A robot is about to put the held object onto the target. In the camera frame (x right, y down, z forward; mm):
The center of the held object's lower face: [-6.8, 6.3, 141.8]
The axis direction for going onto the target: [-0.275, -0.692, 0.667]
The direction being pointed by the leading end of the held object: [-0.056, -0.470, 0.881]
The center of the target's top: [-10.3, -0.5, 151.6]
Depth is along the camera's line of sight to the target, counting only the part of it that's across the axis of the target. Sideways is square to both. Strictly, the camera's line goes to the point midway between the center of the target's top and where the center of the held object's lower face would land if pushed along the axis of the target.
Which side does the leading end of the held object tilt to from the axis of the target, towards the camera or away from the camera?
away

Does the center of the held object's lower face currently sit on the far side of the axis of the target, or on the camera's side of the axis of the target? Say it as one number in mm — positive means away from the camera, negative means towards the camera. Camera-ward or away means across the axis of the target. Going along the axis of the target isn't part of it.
-2

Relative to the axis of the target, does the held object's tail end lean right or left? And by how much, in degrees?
left, 9°

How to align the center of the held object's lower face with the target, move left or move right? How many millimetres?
left, 1 mm
